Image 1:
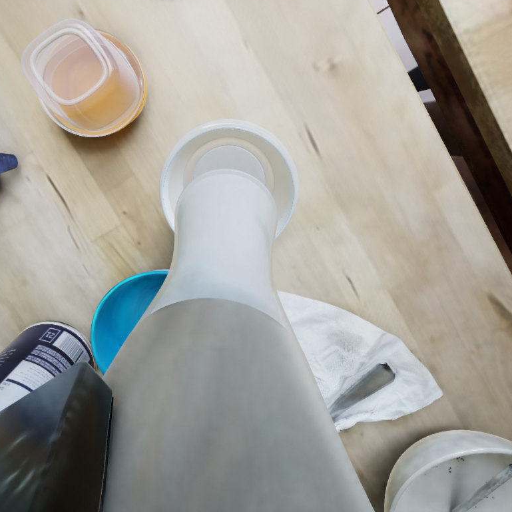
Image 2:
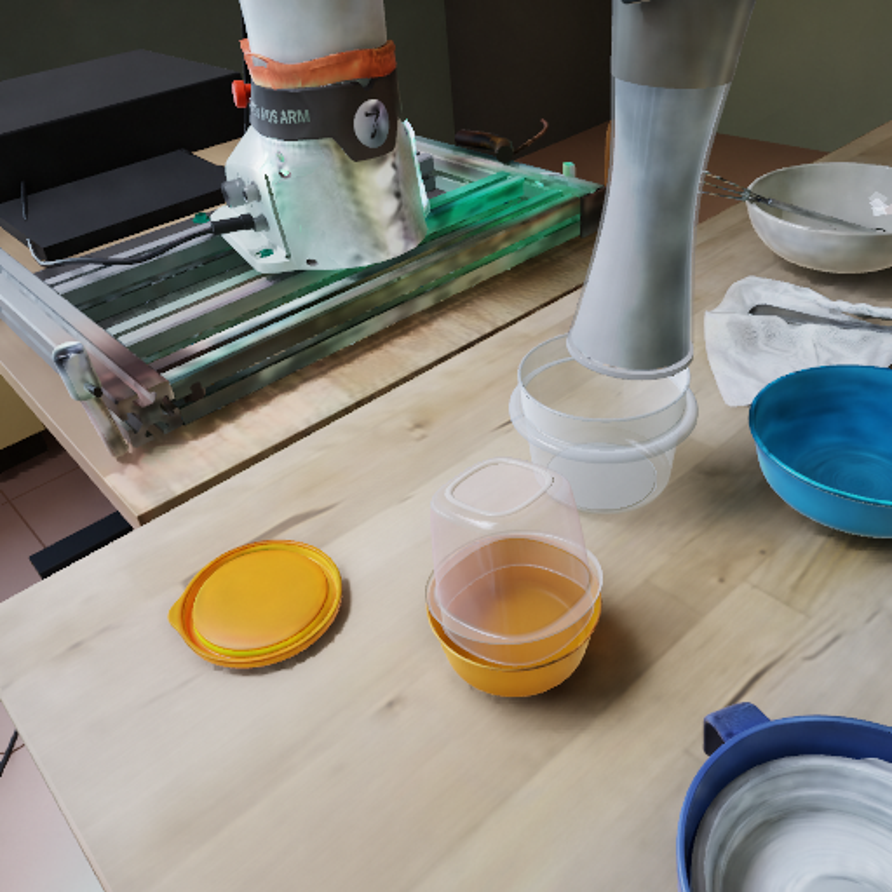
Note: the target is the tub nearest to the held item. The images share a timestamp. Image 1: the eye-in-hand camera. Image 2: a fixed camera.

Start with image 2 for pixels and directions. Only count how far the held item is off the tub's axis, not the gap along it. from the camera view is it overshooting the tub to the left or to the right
to the right
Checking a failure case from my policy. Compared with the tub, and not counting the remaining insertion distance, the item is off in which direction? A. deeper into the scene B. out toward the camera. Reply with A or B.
A
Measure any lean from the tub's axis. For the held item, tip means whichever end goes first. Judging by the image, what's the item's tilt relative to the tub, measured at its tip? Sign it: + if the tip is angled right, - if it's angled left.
-5°
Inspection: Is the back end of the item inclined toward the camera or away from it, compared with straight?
The back end is inclined 2° away from the camera.
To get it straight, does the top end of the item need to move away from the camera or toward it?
Toward
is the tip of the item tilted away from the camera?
no
